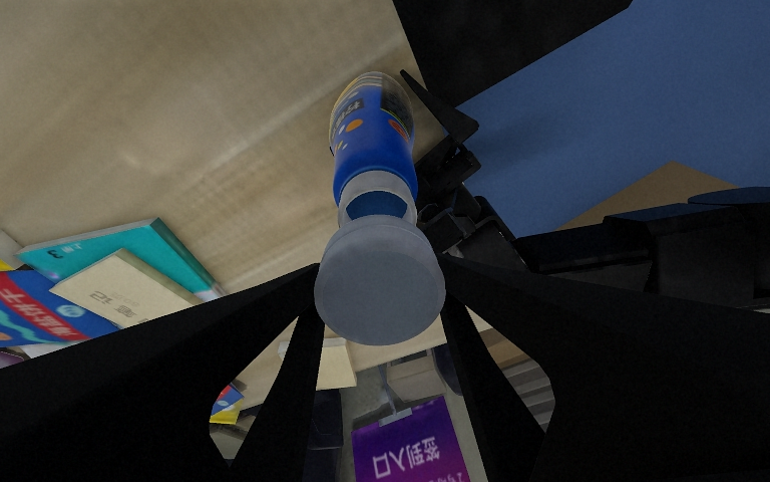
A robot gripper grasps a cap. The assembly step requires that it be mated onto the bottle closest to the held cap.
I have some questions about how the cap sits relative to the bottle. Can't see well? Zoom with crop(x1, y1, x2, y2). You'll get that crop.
crop(300, 160, 490, 350)
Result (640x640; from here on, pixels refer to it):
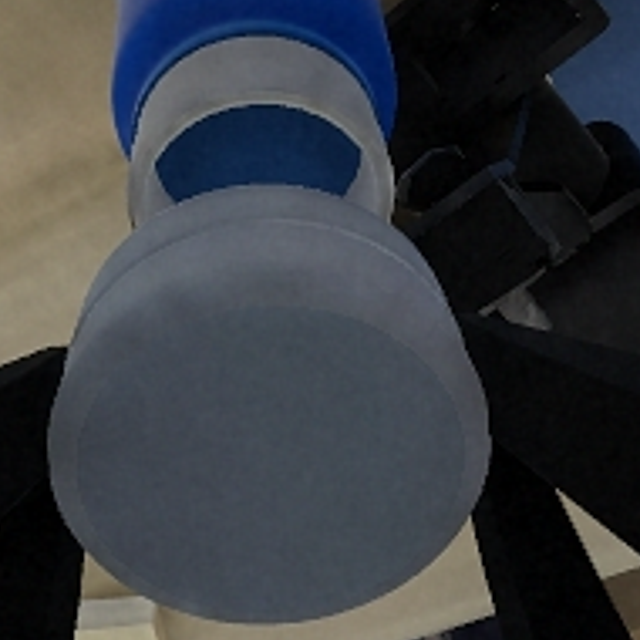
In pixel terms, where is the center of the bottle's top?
(262, 209)
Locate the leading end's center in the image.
(265, 355)
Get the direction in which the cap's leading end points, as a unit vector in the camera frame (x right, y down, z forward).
[-0.05, -0.45, 0.89]
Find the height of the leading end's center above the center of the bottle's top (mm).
24.1 mm
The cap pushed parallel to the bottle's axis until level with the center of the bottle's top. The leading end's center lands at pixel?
(258, 229)
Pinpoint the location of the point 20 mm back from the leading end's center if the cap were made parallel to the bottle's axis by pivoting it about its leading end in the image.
(274, 504)
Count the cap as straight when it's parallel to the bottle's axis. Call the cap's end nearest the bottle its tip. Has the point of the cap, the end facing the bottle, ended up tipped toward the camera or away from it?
Away from it
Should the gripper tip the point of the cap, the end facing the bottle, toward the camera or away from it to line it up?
Toward the camera
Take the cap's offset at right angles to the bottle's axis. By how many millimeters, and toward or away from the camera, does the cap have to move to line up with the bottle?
3.2 mm toward the camera.
